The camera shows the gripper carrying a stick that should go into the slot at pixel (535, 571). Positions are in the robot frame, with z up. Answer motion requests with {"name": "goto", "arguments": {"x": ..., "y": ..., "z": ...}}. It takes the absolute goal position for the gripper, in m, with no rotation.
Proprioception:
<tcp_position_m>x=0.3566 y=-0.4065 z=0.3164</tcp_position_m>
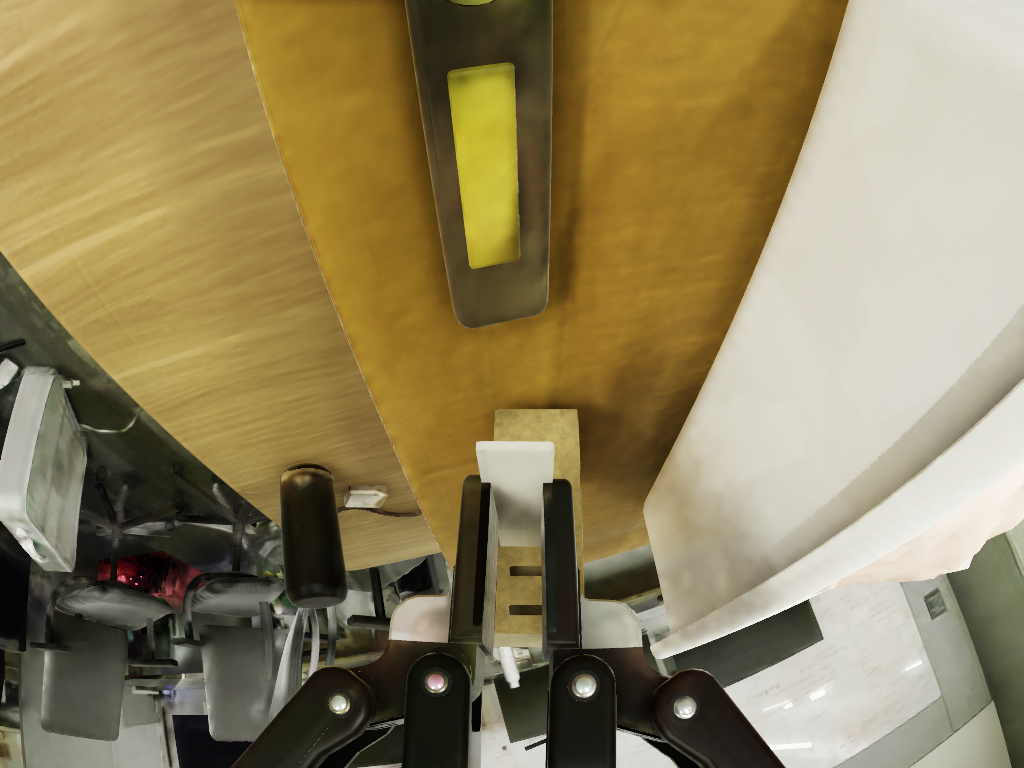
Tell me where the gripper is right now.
x=0.3566 y=-0.4065 z=0.3164

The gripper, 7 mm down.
{"name": "goto", "arguments": {"x": 0.3566, "y": -0.4065, "z": 0.3094}}
